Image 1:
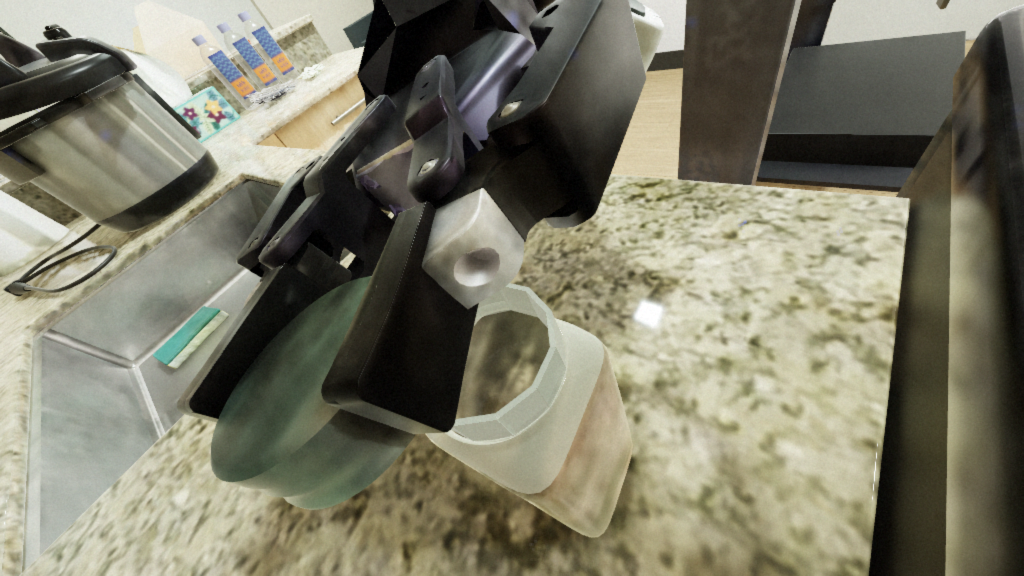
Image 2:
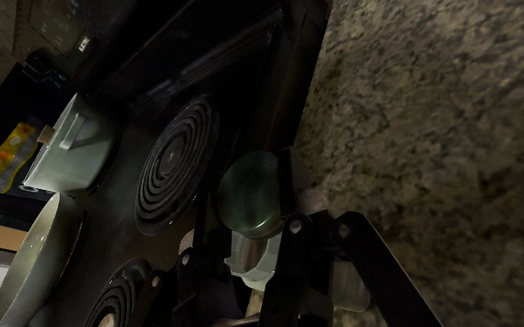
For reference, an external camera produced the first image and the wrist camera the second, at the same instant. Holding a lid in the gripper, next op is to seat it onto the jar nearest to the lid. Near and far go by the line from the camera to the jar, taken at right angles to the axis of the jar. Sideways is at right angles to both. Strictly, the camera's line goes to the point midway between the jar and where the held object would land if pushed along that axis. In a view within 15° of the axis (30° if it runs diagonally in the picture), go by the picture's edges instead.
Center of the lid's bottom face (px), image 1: (365, 393)
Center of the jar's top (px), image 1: (478, 343)
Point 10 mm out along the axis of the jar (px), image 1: (460, 321)
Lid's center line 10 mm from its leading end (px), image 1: (330, 371)
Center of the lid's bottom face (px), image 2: (264, 199)
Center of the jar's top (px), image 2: (245, 240)
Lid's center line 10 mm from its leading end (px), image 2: (254, 193)
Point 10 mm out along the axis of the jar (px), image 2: (232, 236)
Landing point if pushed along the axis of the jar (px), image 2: (272, 203)
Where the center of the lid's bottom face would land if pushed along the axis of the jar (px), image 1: (382, 403)
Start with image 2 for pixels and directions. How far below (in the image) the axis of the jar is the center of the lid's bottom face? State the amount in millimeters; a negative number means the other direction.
-25.0
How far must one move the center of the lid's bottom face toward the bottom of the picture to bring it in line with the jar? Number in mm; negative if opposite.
25.0
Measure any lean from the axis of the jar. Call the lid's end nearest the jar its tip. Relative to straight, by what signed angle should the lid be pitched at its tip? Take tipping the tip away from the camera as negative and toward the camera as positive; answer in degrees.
+11°
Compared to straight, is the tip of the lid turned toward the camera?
No
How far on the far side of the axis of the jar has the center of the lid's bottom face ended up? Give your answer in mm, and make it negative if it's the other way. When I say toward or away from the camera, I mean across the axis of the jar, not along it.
-9.0
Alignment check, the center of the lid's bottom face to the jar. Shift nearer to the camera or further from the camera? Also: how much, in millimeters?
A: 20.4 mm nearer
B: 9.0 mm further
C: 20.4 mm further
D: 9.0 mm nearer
B
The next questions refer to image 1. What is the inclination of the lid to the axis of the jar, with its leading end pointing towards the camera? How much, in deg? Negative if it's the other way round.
12
